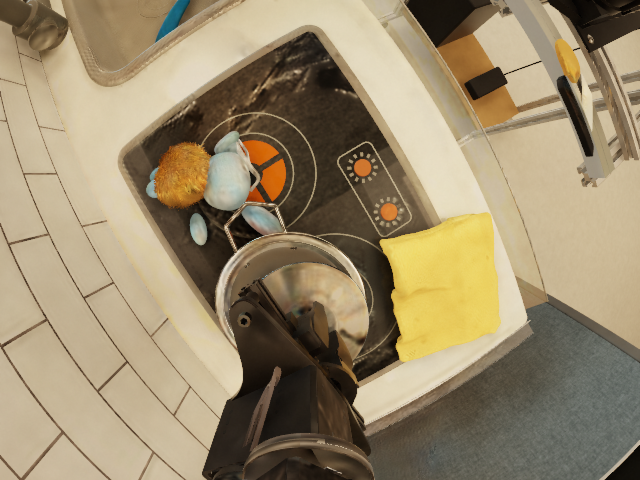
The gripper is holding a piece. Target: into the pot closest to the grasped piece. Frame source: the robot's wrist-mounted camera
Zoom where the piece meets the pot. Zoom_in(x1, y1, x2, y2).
zoom_in(160, 170, 440, 450)
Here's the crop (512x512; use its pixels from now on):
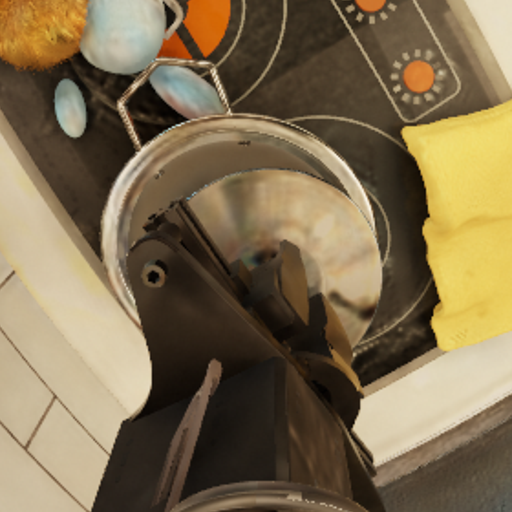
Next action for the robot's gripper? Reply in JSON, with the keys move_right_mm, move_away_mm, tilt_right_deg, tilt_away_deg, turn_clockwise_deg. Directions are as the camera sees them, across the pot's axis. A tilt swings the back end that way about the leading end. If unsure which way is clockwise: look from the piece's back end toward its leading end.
{"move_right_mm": -11.4, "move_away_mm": -5.1, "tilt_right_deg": -11, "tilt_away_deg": 7, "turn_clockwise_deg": 0}
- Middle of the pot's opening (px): (237,255)
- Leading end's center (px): (268,287)
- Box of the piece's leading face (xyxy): [145, 167, 381, 392]
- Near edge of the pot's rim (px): (244,134)
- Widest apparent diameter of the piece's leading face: 239 px
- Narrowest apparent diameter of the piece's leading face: 221 px
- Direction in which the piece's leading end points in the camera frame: [-0.23, -0.06, 0.97]
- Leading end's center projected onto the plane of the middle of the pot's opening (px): (268,269)
